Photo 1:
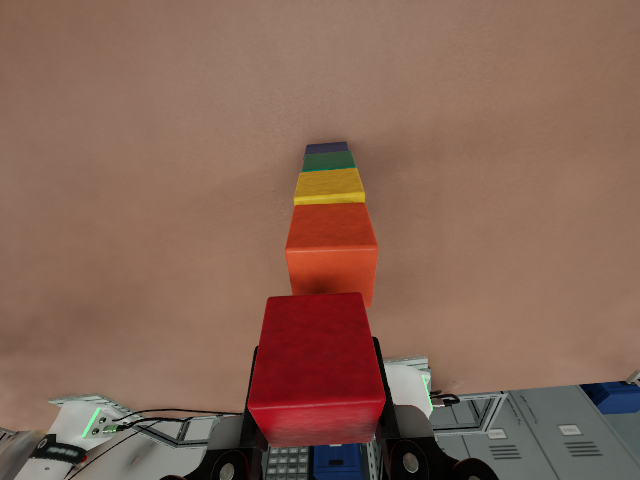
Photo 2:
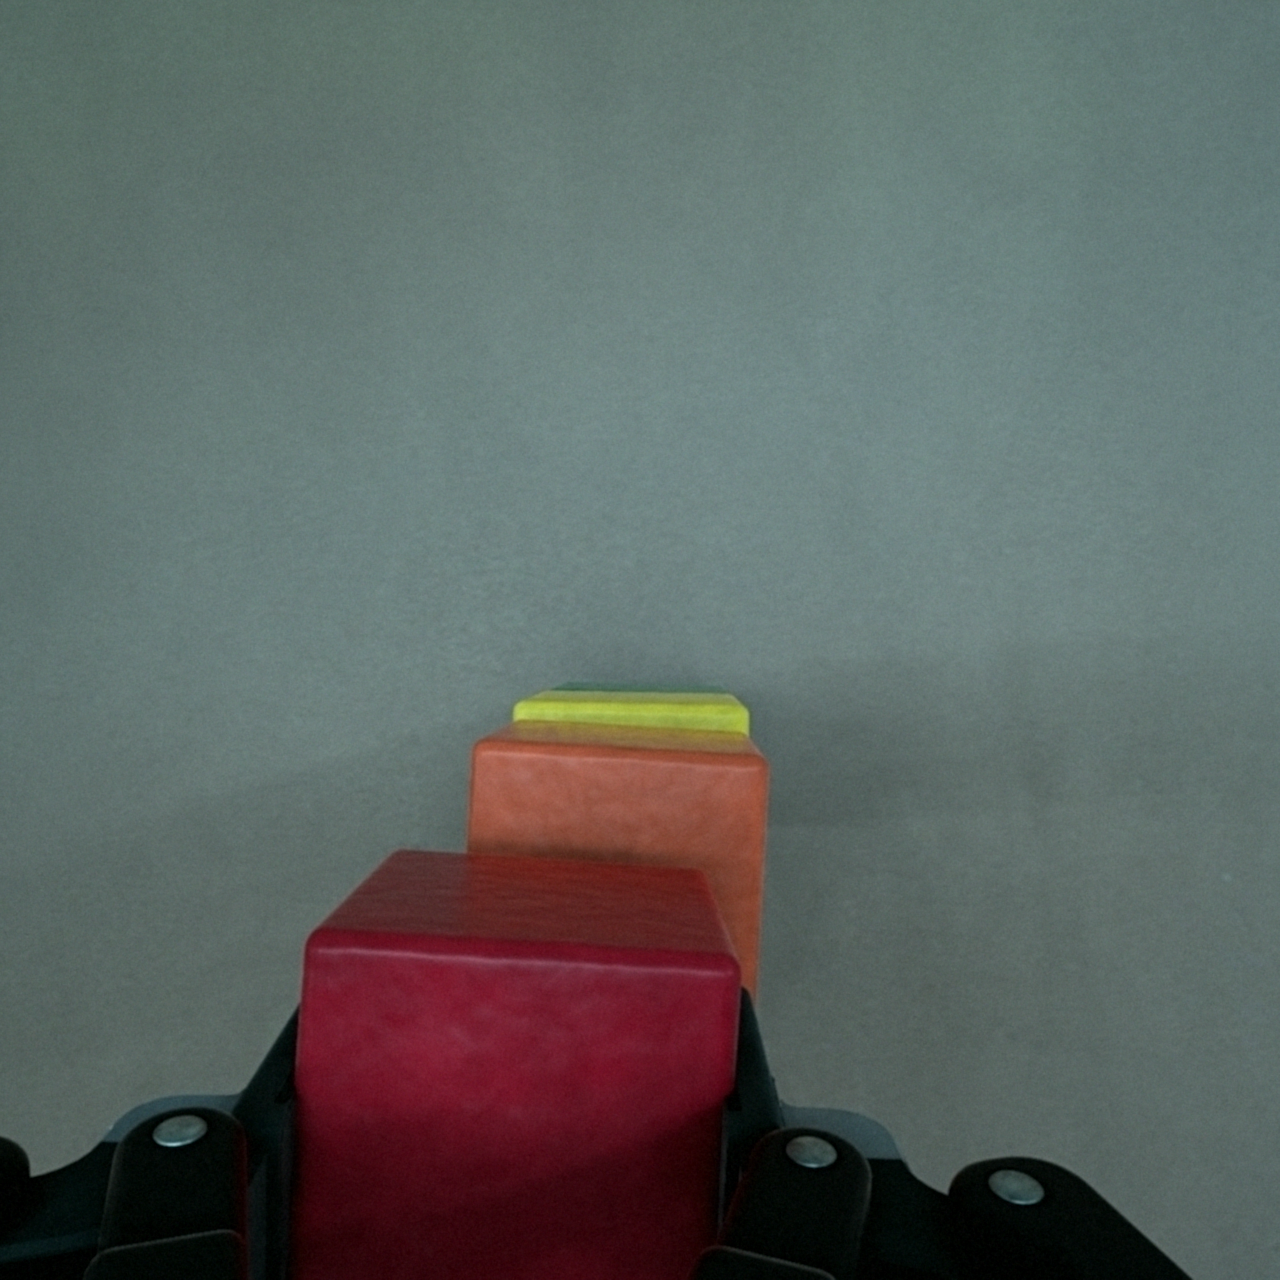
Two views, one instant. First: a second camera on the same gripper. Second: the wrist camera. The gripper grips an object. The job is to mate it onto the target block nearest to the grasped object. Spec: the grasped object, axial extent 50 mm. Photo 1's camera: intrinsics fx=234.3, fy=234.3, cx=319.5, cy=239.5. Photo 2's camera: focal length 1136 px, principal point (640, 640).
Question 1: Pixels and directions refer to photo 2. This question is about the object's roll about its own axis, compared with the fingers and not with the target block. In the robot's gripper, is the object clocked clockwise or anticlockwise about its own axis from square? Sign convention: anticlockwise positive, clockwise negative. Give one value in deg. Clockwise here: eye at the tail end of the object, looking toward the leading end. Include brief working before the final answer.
Across its leading end, its midline runs from (380, 1005) to (695, 1025)
Square in the fingers, that would run from (379, 1010) to (695, 1020)
So it's rolled about 2° clockwise
Answer: -2

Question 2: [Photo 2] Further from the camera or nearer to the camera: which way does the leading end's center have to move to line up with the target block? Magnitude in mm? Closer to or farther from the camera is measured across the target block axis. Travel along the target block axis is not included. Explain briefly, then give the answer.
Photo 2: leading end at (538, 1015), target block at (611, 901)
Photo 1: leading end at (316, 320), target block at (332, 282)
Let g be the gap along the axis, d the offset away from photo 2's camera, and s the offset to the right in photo 2
s ≈ -5.9 mm
In photo 2 it looks 19.1 mm out along the axis: 0.23 g + 0.97 d + 0.06 s = 19.1
In photo 1 it looks 21.2 mm out along the axis: 0.73 g + 0.66 d + 0.16 s = 21.2
Solving: g = 15.5 mm, d = 16.4 mm
Answer: 16.4 mm nearer

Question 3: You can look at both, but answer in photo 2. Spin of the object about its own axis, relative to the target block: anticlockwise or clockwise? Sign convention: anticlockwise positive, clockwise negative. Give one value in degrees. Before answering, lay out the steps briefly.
Across its leading end, its midline runs from (380, 1005) to (695, 1025)
Matched to the target block, that would run from (380, 1007) to (695, 1023)
So it's rolled about 1° clockwise
Answer: -1

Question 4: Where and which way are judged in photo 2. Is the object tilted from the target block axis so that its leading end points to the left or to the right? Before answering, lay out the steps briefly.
Leading end at (538, 1015)
30 mm back along its center line: (522, 1095)
If it were straight, that would be at (510, 1094)
The difference has a component of 12.2 px to the right
At about 7.94 px/mm, that's 12.2 / 7.94 = 1.5 mm
Its tail end leans asin(1.5 / 30) = 3° that way, so its leading end points to the left
Answer: left
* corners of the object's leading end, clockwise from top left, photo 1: (267, 294), (361, 289), (356, 341), (280, 346)
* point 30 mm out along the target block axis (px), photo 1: (333, 329)
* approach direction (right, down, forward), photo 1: [0.02, -0.60, 0.80]
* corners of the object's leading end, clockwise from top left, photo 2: (391, 846), (706, 867), (683, 1183), (368, 1164)
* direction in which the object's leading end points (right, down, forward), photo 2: [-0.02, -0.01, 1.00]
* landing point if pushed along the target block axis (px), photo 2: (549, 984)
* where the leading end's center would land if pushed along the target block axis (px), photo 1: (317, 299)
